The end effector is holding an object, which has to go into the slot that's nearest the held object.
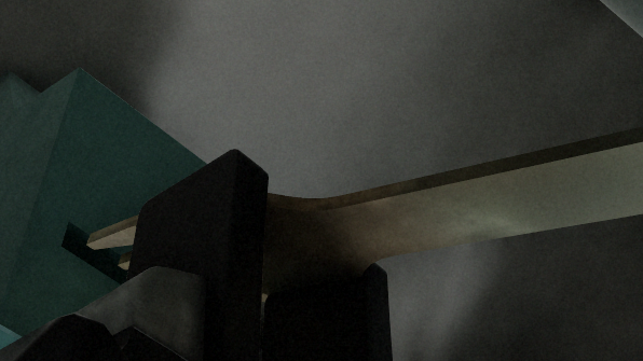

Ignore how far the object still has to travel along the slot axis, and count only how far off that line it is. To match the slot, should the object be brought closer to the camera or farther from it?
Farther

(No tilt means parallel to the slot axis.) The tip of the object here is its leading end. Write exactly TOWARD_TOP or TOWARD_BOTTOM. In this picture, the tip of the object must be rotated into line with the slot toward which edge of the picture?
TOWARD_BOTTOM

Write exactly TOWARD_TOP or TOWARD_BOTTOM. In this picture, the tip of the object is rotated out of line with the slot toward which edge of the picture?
TOWARD_TOP

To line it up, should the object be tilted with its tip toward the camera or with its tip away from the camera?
Tilt it 7° with its tip toward the camera.

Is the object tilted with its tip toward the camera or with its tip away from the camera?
It's tilted 7° with its tip away from the camera.
